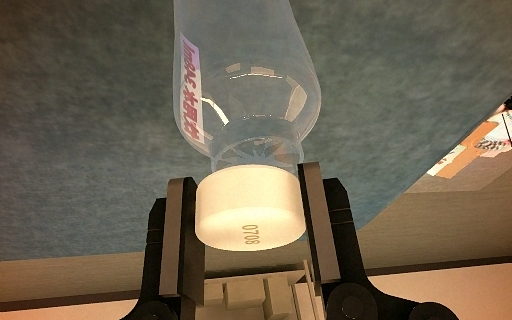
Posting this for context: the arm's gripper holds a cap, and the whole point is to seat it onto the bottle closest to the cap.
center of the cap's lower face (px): (248, 189)
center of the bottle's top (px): (261, 183)
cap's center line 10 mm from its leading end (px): (250, 216)
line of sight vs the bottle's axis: 61.0°
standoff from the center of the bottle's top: 2.7 mm
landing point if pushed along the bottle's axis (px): (247, 182)
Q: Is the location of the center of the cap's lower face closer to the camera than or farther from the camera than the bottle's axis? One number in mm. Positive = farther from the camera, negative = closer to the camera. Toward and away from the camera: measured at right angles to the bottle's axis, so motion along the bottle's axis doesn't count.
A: -1.8
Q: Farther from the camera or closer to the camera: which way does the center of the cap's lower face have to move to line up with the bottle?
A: farther
